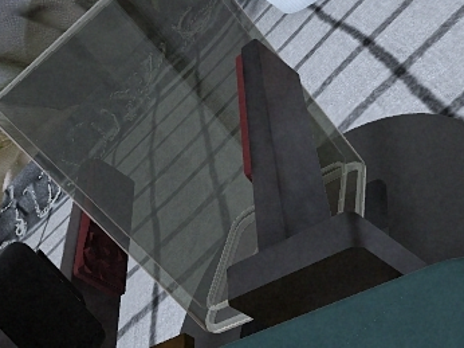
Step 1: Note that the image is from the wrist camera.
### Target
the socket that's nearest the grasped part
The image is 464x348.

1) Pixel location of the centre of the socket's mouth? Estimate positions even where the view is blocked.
(310, 278)
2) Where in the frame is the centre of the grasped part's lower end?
(290, 246)
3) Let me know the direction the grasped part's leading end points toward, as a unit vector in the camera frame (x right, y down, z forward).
[0.66, 0.74, 0.13]
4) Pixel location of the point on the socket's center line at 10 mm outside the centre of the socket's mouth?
(286, 258)
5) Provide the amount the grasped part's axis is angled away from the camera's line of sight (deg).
63°
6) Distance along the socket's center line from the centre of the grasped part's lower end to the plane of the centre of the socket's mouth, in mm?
7.5 mm
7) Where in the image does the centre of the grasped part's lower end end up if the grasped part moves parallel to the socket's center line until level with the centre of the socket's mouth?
(307, 261)
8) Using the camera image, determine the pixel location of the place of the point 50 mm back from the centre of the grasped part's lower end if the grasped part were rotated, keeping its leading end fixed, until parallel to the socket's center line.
(168, 145)
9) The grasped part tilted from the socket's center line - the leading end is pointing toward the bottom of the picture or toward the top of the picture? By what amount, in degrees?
Down, 8°
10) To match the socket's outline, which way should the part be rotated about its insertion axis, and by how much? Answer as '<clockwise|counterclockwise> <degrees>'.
clockwise 3
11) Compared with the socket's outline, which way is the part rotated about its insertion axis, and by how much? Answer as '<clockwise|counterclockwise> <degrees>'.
counterclockwise 3
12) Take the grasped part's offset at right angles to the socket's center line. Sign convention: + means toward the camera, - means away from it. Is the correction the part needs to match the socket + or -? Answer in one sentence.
The correction is +.
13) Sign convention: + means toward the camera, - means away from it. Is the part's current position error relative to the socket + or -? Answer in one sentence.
The error is -.
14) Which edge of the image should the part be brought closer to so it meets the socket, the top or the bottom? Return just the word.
bottom
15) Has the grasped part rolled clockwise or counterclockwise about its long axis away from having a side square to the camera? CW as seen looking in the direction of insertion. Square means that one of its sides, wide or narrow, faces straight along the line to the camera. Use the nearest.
Clockwise
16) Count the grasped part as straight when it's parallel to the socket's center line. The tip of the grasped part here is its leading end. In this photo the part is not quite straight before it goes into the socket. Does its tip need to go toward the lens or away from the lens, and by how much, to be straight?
Away from the lens, 3°
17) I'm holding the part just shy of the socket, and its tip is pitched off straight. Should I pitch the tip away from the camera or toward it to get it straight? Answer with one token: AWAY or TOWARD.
AWAY
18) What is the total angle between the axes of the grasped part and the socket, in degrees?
8°
